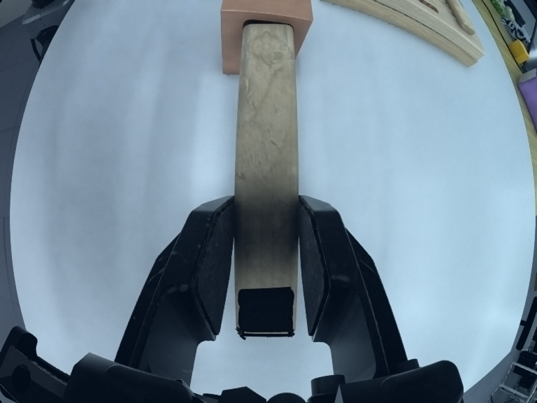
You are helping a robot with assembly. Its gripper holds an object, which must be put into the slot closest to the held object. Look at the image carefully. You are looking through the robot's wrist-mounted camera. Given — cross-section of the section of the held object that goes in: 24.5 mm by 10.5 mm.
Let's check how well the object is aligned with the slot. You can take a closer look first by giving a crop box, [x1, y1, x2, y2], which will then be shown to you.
[180, 0, 400, 220]
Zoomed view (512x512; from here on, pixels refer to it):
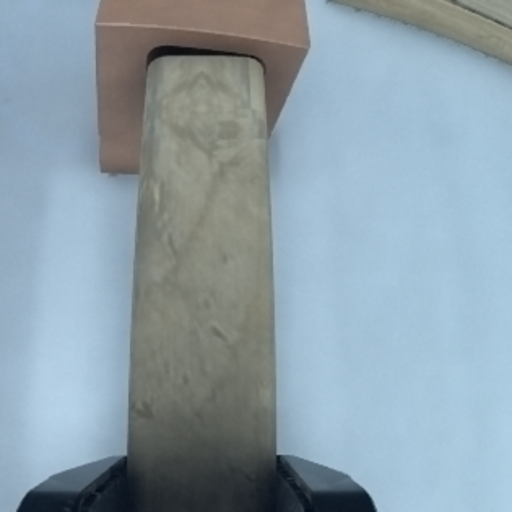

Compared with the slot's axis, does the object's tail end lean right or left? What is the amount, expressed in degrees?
Right, 1°

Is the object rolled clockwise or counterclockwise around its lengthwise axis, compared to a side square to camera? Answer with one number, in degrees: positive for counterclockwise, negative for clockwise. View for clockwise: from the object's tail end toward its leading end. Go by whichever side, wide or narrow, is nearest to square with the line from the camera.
0

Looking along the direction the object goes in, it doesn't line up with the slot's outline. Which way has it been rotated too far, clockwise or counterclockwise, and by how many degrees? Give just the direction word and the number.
counterclockwise 8

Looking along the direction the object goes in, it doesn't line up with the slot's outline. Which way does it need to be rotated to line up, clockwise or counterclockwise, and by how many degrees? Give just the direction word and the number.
clockwise 8

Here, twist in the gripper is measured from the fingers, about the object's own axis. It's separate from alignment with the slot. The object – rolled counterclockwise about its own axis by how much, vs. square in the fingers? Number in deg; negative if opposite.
-2

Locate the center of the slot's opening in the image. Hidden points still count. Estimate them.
[205, 68]

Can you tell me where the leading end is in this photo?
[205, 69]

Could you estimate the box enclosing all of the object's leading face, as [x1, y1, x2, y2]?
[148, 53, 262, 86]

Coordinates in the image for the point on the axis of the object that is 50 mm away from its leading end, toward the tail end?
[203, 267]

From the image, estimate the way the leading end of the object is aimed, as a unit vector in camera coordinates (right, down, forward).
[0.01, -1.00, 0.05]

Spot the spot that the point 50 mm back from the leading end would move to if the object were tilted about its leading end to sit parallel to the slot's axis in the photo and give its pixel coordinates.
[197, 268]

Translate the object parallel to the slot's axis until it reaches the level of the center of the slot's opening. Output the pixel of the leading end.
[205, 67]
